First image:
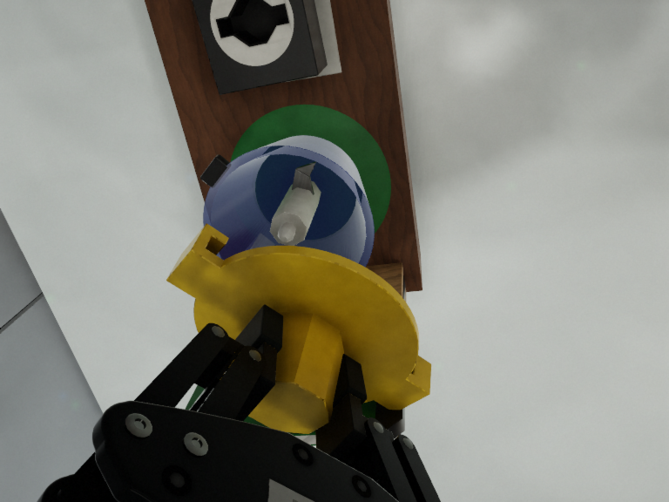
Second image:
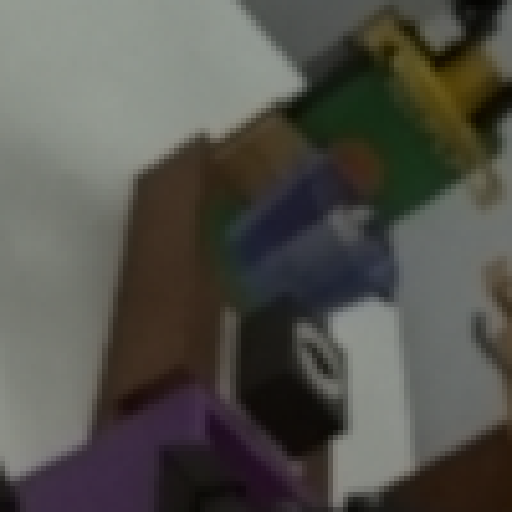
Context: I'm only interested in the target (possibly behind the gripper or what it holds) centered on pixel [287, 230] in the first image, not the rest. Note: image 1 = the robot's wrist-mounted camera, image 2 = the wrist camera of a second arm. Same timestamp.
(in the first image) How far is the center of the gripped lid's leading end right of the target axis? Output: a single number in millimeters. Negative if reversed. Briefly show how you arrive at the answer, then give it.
Leading end at (311,310), target at (287,230)
Gap along the axis ≈ 44.2 mm
Pushed straight on, it lands at (329,249)
Its miss has a component of 46.0 px right
Scale that way ≈ 2.57 px/mm
Offset = 46.0 / 2.57 = 17.9 mm
Answer: 17.9
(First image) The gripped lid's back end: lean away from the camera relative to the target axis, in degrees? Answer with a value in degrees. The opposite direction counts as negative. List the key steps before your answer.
Leading end at (311,310)
30 mm back along its center line: (289,389)
If it were straight, that would be at (294,371)
The difference has a component of 21.4 px away from the camera
At about 2.83 px/mm, that's 21.4 / 2.83 = 7.6 mm
Its back end leans asin(7.6 / 30) = 15° that way, so its leading end points toward the camera
Answer: 15
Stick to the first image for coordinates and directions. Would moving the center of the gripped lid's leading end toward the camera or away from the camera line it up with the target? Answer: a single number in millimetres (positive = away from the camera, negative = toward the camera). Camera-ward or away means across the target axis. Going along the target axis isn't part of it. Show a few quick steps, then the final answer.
The first image: leading end at (311,310), target at (287,230)
The second image: leading end at (422,122), target at (355,219)
Let g be the gap along the axis, d the offset away from the first image's camera, and s the offset to the right in the first image
s ≈ 17.9 mm
In the first image it looks 19.7 mm out along the axis: 0.46 g + 0.89 d - 0.08 s = 19.7
In the second image it looks 42.9 mm out along the axis: 0.96 g + 0.28 d = 42.9
Solving: g = 44.5 mm, d = 0.8 mm
Answer: -0.8
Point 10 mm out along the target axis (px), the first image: (282,241)
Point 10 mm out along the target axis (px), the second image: (375,206)
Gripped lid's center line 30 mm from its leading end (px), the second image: (483,78)
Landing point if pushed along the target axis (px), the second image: (334,182)
